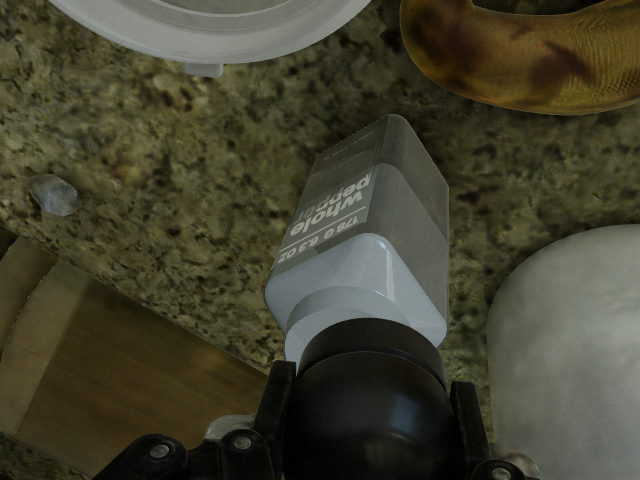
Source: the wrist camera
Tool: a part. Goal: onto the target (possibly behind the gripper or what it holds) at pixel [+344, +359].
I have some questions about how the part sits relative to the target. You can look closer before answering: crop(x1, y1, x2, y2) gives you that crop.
crop(220, 150, 550, 480)
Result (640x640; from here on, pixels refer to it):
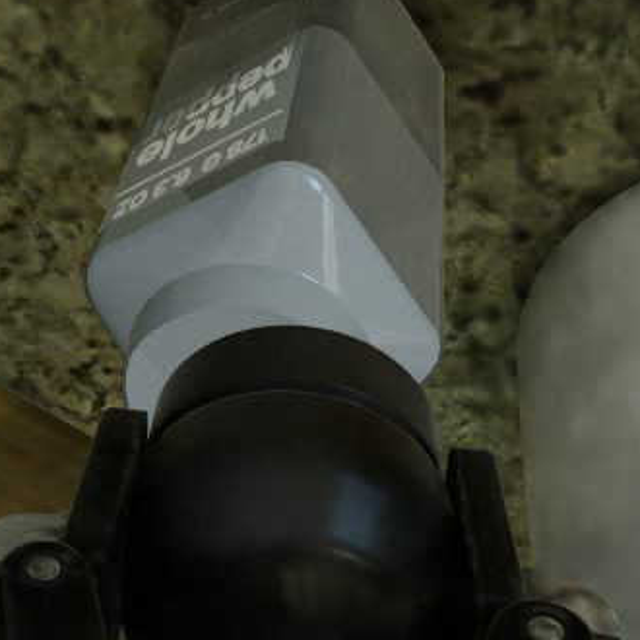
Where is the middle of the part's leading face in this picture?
(293, 434)
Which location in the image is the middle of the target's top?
(241, 405)
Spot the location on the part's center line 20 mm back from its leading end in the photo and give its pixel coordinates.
(289, 527)
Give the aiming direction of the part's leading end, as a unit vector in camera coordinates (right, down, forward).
[0.10, -0.53, 0.84]
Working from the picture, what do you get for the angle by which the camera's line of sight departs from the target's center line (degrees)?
43 deg
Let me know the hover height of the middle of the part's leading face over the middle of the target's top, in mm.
4.4 mm
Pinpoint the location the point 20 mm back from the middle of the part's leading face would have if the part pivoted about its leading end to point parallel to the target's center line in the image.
(281, 526)
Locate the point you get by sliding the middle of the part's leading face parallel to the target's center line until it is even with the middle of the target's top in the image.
(296, 416)
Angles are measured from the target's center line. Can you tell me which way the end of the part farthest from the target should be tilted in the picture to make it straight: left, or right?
Left
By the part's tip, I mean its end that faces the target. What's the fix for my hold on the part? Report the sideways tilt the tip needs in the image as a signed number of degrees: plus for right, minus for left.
3°
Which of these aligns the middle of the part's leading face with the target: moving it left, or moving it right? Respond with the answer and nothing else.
left
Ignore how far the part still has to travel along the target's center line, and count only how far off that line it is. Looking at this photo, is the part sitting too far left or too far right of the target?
It's sitting too far right.
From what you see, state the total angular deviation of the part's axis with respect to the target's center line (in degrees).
3 deg
